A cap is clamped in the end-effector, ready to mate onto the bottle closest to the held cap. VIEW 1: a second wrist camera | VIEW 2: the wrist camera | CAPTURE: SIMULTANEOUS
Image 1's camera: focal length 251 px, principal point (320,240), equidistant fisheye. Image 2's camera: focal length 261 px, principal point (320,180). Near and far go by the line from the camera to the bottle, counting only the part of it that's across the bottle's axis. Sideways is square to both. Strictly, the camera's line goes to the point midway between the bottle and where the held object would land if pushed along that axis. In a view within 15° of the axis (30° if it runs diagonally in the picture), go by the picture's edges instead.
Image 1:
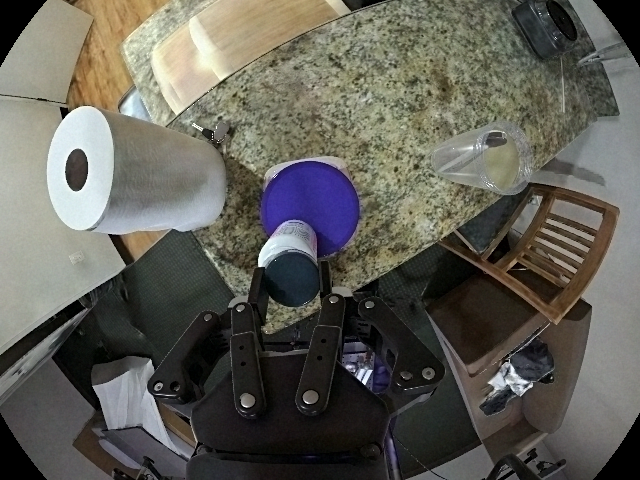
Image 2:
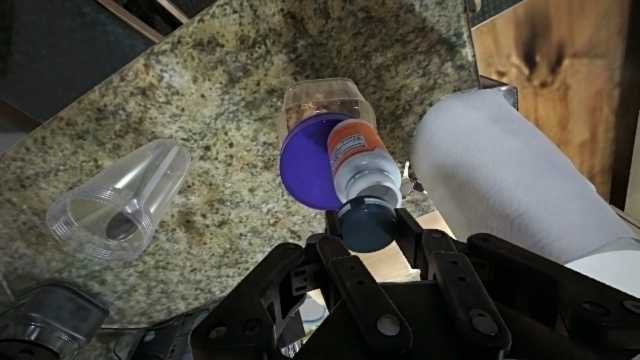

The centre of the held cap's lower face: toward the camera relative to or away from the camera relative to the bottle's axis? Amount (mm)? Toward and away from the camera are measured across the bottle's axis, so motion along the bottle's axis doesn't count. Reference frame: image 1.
toward, 6.8 mm
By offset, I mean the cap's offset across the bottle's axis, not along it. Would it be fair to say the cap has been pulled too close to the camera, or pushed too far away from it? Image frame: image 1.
pulled
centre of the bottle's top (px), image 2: (375,203)
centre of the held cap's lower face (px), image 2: (364,218)
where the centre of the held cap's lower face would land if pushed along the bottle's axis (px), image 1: (294,270)
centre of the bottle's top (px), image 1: (283,275)
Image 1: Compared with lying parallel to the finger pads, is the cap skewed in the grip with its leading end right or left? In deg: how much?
0 degrees
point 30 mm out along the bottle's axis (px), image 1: (277,292)
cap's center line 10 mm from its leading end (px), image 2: (367,229)
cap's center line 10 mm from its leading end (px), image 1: (292,280)
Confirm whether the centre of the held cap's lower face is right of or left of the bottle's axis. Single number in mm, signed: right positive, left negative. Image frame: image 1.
7.3
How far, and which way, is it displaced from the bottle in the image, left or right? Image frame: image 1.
7.3 mm right
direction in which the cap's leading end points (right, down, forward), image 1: [-0.02, -0.20, 0.98]
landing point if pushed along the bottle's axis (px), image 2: (361,208)
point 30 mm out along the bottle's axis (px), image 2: (387,234)
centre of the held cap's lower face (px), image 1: (293,275)
